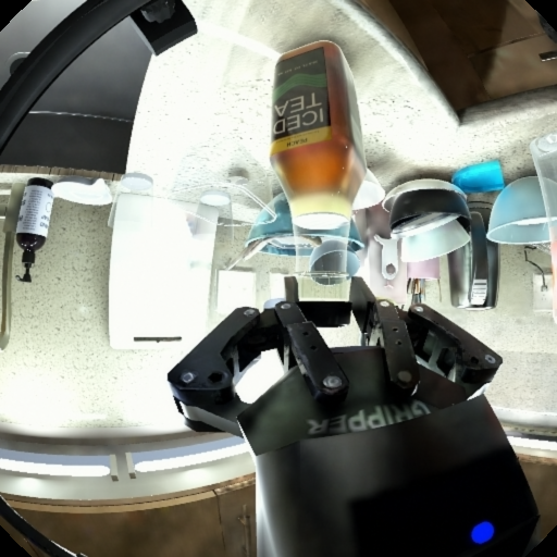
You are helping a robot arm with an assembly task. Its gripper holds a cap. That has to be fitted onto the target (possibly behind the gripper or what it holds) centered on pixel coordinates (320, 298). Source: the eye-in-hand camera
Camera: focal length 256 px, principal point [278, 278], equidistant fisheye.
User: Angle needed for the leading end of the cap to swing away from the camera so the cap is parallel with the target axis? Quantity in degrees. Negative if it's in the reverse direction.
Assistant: -4
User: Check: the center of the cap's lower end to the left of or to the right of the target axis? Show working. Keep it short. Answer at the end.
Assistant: Leading end at [322, 302], target at [320, 298]
Gap along the axis ≈ 2.6 mm
Pushed straight on, it lands at [322, 298]
Its miss has a component of 2.6 px to the right
Scale that way ≈ 1.49 px/mm
Offset = 2.6 / 1.49 = 1.7 mm
Final answer: Right
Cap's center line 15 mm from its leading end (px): [322, 324]
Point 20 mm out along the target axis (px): [319, 327]
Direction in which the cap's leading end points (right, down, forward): [0.03, -0.99, 0.12]
